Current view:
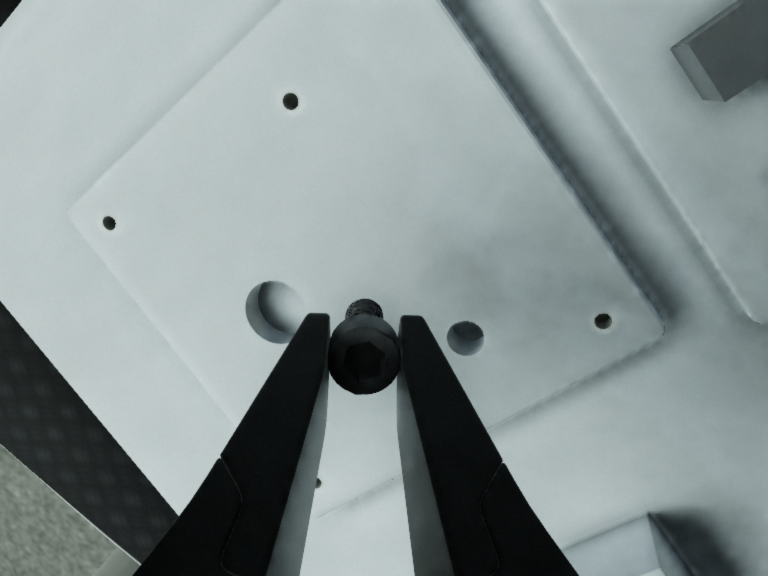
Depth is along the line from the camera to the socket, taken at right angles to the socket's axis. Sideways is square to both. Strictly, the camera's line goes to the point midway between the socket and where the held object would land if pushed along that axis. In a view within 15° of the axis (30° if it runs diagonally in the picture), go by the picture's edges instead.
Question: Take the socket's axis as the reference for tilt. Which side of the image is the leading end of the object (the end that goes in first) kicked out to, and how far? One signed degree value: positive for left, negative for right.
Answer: 12°
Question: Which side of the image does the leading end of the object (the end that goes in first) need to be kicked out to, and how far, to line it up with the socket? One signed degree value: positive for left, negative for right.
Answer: -12°
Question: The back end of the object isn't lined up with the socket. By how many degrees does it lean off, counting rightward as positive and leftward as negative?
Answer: +12°
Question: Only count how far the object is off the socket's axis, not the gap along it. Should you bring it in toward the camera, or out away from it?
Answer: Out away from it
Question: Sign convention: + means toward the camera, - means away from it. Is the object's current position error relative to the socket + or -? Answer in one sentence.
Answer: The error is +.
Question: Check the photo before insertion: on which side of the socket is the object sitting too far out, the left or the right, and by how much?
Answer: The left, 23 mm
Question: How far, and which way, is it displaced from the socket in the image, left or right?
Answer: 23 mm left
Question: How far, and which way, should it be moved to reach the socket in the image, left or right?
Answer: 23 mm right
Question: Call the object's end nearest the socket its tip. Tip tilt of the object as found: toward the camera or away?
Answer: As found, the tip is tilted 10° away from the camera.
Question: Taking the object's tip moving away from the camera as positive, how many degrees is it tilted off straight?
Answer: 10°
